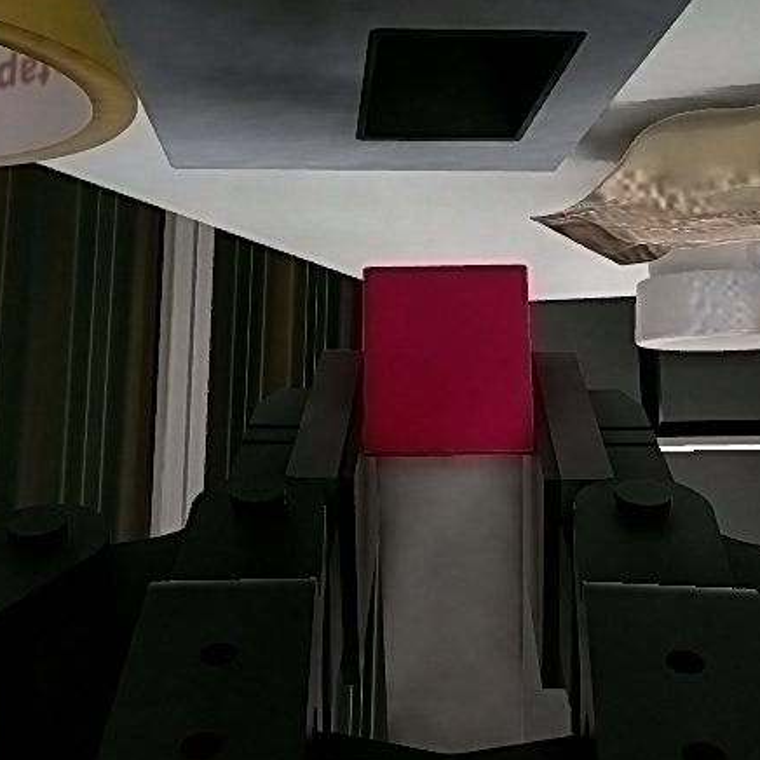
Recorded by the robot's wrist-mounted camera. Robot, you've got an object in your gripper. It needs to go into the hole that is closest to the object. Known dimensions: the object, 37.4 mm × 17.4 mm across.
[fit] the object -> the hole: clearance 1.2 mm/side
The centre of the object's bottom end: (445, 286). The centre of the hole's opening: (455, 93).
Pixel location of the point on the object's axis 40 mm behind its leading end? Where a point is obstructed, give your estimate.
(453, 640)
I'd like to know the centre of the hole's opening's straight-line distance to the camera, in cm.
14.8 cm
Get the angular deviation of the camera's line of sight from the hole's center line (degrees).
73 degrees
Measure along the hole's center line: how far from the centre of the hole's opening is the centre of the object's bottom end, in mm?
21.0 mm
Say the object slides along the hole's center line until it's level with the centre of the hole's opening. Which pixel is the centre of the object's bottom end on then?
(442, 117)
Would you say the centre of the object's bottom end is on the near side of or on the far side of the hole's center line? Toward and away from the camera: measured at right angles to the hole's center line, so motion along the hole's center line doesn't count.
Far side
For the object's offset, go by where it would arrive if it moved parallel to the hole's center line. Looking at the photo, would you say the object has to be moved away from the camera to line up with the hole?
No
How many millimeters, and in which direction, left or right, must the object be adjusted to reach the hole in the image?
1.7 mm, right
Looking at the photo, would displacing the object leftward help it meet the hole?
No
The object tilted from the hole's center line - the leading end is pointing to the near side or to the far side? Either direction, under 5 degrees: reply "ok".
ok
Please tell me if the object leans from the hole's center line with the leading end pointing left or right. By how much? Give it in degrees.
0 degrees
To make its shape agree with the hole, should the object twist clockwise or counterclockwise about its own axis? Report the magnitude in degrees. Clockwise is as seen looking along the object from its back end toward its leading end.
Clockwise, 6 degrees
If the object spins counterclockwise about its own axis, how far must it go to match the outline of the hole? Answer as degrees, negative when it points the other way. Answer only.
-6
